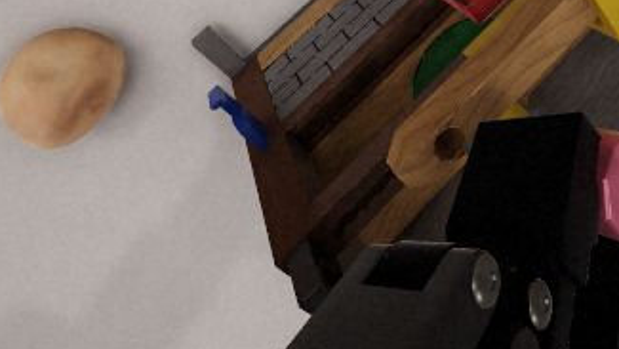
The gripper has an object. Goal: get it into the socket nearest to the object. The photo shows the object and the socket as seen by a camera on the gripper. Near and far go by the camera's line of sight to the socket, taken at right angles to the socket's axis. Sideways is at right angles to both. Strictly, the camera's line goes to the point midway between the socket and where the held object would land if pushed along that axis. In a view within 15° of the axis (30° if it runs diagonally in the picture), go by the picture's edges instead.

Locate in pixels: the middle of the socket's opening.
(450, 143)
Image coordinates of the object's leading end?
(467, 148)
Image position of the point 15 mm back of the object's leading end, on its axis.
(534, 163)
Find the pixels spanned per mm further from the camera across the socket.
4.2
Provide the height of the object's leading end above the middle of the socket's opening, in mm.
4
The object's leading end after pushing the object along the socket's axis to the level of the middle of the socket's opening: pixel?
(456, 136)
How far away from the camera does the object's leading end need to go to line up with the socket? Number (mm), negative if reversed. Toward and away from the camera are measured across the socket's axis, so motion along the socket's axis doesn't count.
0
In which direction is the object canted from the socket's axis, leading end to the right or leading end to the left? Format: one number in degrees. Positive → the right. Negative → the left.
-23.7
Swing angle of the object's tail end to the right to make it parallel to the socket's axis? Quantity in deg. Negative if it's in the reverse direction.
-23.7
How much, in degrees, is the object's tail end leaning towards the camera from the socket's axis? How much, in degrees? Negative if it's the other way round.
0.9
